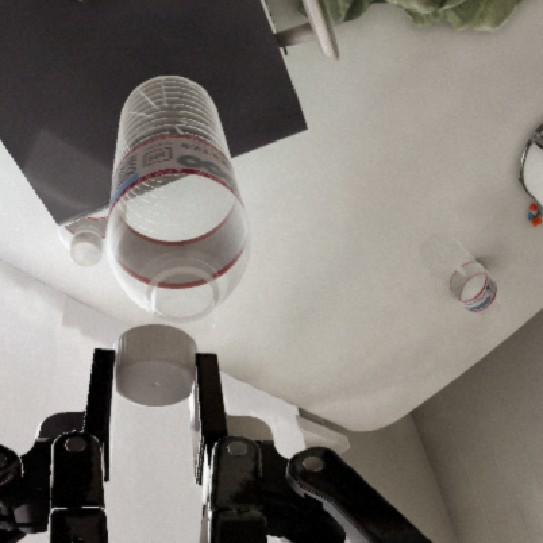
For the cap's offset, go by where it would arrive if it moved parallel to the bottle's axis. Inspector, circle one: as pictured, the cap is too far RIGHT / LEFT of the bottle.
Left

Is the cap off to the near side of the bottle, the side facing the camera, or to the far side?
near
